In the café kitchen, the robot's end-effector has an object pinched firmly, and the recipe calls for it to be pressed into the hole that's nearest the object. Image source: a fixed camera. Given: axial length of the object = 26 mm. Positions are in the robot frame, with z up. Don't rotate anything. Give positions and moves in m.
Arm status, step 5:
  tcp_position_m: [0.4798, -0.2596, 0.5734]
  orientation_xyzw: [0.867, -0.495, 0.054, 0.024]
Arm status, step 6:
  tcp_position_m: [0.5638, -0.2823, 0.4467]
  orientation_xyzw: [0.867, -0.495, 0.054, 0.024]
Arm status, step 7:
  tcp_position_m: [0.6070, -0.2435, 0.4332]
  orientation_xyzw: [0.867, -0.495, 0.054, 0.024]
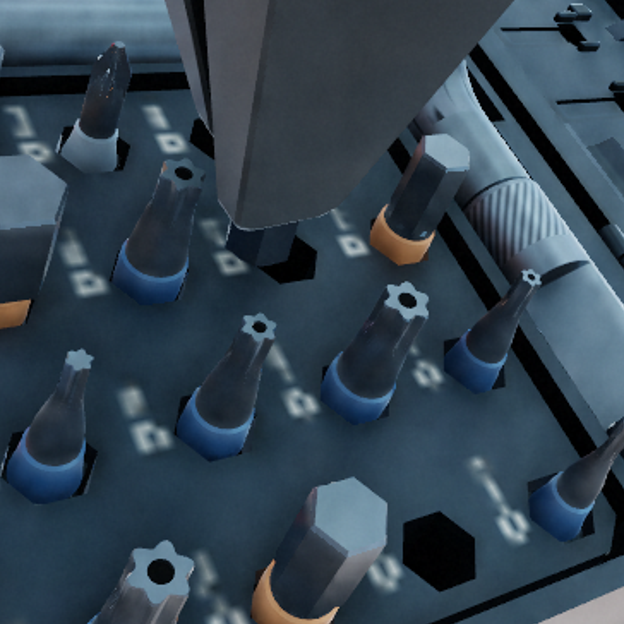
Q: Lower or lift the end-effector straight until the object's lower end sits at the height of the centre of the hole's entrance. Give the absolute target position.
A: [0.6070, -0.2435, 0.4304]
